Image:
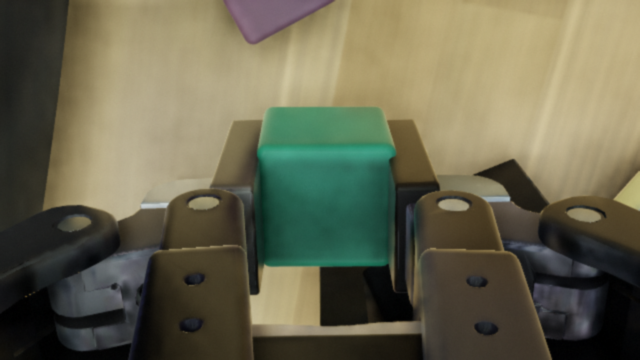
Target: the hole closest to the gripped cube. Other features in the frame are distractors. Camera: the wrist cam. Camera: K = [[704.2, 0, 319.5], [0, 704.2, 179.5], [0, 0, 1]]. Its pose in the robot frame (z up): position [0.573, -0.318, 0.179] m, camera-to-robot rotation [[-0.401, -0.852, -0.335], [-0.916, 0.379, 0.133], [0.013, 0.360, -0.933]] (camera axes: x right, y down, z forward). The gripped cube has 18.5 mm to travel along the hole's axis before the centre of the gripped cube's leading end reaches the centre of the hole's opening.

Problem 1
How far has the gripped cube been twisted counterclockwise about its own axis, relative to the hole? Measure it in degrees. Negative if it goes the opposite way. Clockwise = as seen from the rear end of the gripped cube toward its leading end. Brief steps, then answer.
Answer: Across its leading end, its midline runs from (264, 239) to (385, 238)
Matched to the hole, that would run from (264, 239) to (385, 238)
So it's rolled about 0°
Final answer: 0
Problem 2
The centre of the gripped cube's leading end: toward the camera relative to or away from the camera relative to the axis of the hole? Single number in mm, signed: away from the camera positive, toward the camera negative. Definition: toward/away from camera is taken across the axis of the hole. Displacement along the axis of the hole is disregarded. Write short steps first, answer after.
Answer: Leading end at (325, 238), hole at (424, 277)
Gap along the axis ≈ 18.5 mm
Pushed straight in, it lands at (358, 308)
Its miss has a component of 0.6 px toward the camera
Scale that way ≈ 2.32 px/mm
Offset = 0.6 / 2.32 = 0.3 mm
Final answer: -0.3
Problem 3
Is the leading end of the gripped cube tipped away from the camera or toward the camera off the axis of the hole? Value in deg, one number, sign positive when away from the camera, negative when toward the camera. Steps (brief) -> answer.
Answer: If it were straight, the gripped cube would be seen about 66° from end-on
It's seen about 61° from end-on
Its rear end leans 66 - 61 = 5° toward the camera, so its leading end points away from the camera
Final answer: 5
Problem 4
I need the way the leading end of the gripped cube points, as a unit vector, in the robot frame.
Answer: [-0.91, 0.40, -0.05]
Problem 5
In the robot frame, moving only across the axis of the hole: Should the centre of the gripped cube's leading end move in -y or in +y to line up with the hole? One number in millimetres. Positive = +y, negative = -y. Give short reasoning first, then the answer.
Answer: Move right ≈ 16.0 mm, along [0.00, -0.99, -0.12]
Move away from the camera ≈ 0.3 mm, along [0.00, 0.12, -0.99]
y: 16.0 × -0.99 + 0.3 × 0.12 = -15.8 mm
Final answer: -15.8
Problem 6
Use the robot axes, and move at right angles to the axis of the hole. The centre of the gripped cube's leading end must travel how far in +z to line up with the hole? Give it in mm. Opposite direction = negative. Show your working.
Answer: Move right ≈ 16.0 mm, along [0.00, -0.99, -0.12]
Move away from the camera ≈ 0.3 mm, along [0.00, 0.12, -0.99]
z: 16.0 × -0.12 + 0.3 × -0.99 = -2.2 mm
Final answer: -2.2
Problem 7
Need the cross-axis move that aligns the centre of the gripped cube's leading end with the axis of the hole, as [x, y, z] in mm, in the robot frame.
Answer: [0.0, -15.8, -2.1]
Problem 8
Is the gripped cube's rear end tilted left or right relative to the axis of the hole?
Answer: right
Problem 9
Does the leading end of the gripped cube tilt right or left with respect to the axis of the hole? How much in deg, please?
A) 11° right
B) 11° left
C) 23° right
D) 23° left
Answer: D
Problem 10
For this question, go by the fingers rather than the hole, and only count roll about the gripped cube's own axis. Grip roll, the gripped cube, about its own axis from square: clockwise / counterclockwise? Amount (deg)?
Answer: 0°
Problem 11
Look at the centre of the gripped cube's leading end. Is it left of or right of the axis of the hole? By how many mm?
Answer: left, 16.0 mm
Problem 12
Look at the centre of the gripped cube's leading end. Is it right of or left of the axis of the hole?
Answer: left
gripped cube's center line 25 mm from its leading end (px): (325, 127)
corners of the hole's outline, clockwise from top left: (361, 269), (470, 227), (499, 286), (370, 335)
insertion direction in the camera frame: [0.40, 0.85, 0.34]
